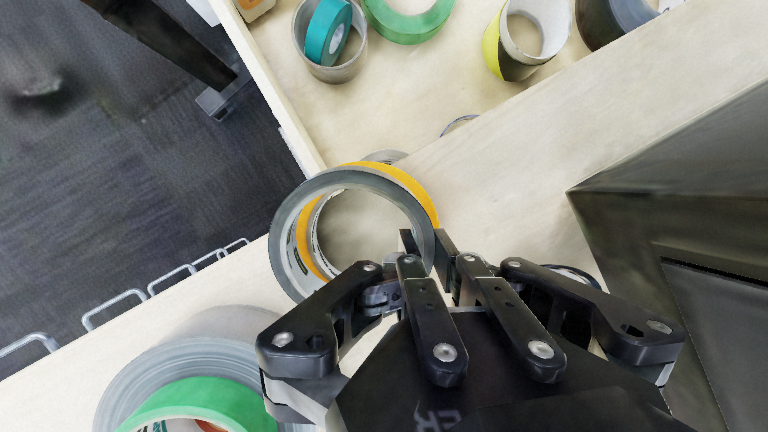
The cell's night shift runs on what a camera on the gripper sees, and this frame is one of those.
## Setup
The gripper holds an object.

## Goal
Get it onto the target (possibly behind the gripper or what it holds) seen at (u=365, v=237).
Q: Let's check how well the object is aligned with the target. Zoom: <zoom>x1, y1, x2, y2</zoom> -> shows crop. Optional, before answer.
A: <zoom>190, 82, 540, 432</zoom>
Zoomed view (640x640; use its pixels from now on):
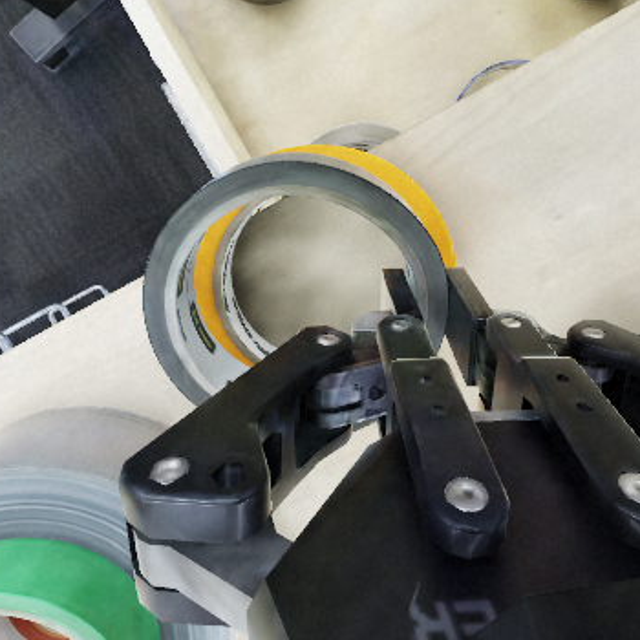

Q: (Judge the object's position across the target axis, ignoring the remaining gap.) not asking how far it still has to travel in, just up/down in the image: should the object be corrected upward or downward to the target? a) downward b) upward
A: a

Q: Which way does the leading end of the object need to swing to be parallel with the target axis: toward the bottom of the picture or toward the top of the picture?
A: Down

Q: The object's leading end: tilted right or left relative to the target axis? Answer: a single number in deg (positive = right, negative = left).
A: 1

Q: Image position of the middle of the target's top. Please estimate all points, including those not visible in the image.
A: (321, 283)

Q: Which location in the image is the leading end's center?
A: (301, 285)

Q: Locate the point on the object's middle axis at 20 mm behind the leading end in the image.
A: (298, 308)

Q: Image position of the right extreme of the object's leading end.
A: (433, 284)

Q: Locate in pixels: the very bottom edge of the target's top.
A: (322, 416)

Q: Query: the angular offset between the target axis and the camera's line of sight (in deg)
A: 11 deg

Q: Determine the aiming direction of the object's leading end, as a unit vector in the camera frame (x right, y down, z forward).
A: [-0.06, -0.29, 0.95]

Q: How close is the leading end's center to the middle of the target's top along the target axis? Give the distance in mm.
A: Unclear when looking along the axis: about 0 to 19 mm. A side view would help.

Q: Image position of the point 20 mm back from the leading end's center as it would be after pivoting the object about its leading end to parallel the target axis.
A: (300, 298)

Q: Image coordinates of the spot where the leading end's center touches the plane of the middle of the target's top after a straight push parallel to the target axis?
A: (302, 278)
